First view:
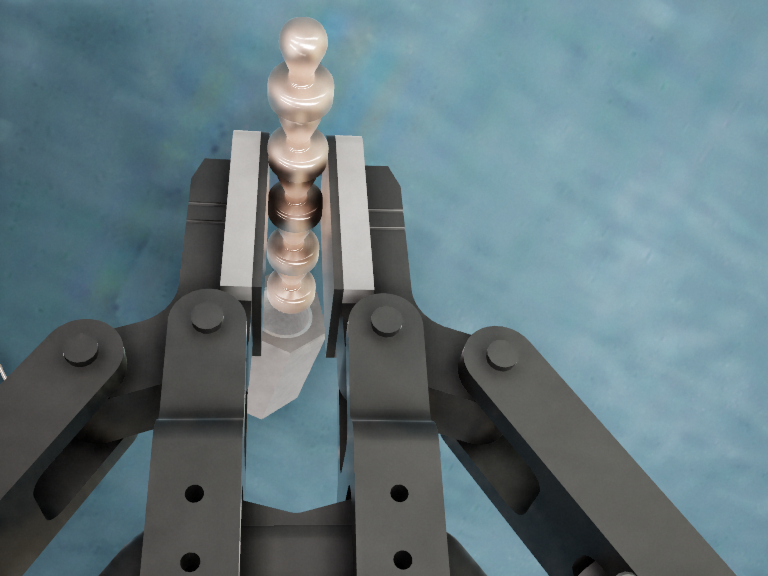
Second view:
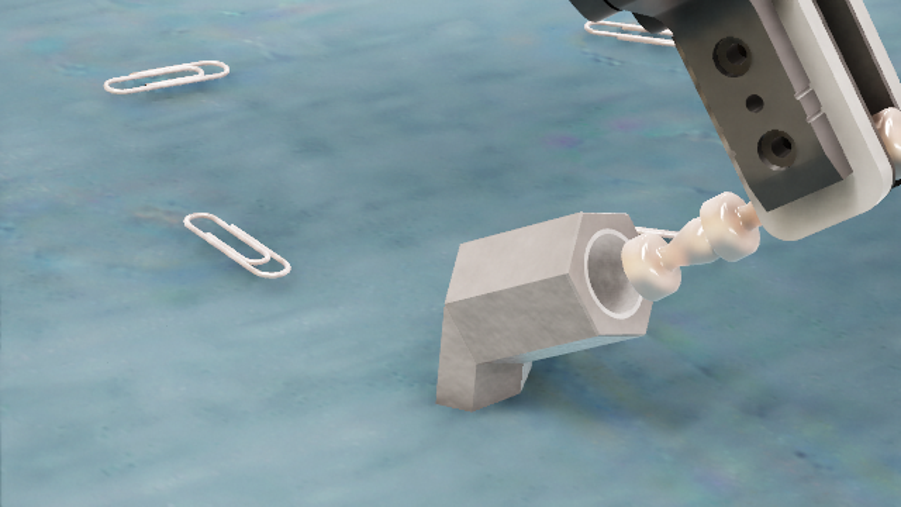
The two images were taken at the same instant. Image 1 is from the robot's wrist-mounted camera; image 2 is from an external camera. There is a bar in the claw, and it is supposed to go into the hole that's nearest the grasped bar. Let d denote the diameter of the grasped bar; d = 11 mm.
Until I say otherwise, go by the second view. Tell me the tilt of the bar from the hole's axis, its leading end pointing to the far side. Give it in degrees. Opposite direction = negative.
-11

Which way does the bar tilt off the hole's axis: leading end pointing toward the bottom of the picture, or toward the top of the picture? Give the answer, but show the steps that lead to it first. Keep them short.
Leading end at (639, 272)
50 mm back along its center line: (891, 144)
If it were straight, that would be at (883, 213)
The difference has a component of 65.1 px toward the top of the picture
At about 6.37 px/mm, that's 65.1 / 6.37 = 10.2 mm
Its tail end leans asin(10.2 / 50) = 12° that way, so its leading end points toward the bottom of the picture
=> down

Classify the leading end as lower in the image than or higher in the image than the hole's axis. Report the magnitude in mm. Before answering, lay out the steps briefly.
Leading end at (639, 272), hole at (614, 273)
Gap along the axis ≈ 5.9 mm
Pushed straight in, it lands at (612, 279)
Its miss has a component of 5.0 px toward the bottom of the picture
Scale that way ≈ 5.99 px/mm
Offset = 5.0 / 5.99 = 0.8 mm
=> lower, 0.8 mm

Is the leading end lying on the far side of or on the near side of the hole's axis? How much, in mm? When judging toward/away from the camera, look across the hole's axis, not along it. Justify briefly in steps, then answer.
The second view: leading end at (639, 272), hole at (614, 273)
The first view: leading end at (290, 294), hole at (280, 311)
Let g be the gap along the axis, d the offset away from the second view's camera, and s the offset downward in the second view
s ≈ 0.8 mm
In the second view it looks 4.1 mm out along the axis: 0.78 g + 0.63 d = 4.1
In the first view it looks 0.7 mm across the axis (right is positive): -0.99 d - 0.11 s = 0.7
Solving: g = 5.9 mm, d = -0.8 mm
=> near side, 0.8 mm
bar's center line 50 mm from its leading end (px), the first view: (297, 153)
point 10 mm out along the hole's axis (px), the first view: (291, 284)
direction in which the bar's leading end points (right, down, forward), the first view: [-0.11, 0.52, 0.85]
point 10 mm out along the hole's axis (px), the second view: (660, 262)
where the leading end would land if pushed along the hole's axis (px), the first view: (284, 309)

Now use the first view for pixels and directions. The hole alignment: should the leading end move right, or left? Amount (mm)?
left, 0.7 mm

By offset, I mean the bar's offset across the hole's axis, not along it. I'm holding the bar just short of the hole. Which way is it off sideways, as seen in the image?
Right.

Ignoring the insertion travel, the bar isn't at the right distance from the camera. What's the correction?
Bring it closer to the camera.

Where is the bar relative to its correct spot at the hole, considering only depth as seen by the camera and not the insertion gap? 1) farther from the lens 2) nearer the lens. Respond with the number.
1
